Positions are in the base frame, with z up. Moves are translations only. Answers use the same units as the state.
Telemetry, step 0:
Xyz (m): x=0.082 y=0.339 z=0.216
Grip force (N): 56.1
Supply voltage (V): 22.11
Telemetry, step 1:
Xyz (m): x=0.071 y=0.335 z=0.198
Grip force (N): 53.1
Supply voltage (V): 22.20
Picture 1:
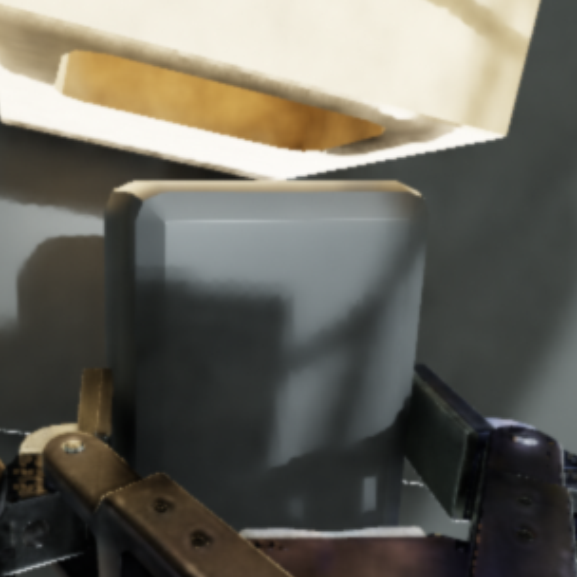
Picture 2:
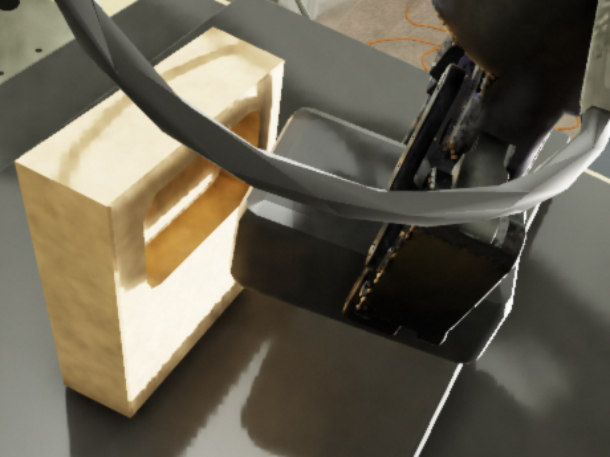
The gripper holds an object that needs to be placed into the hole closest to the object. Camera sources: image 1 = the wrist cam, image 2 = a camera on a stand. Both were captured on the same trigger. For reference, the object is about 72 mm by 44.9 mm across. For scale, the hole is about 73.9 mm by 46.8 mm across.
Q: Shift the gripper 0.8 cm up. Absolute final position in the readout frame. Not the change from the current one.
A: x=0.071 y=0.335 z=0.206
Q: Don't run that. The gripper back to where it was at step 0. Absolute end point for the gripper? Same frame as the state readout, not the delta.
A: x=0.082 y=0.339 z=0.216
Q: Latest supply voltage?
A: 22.20 V
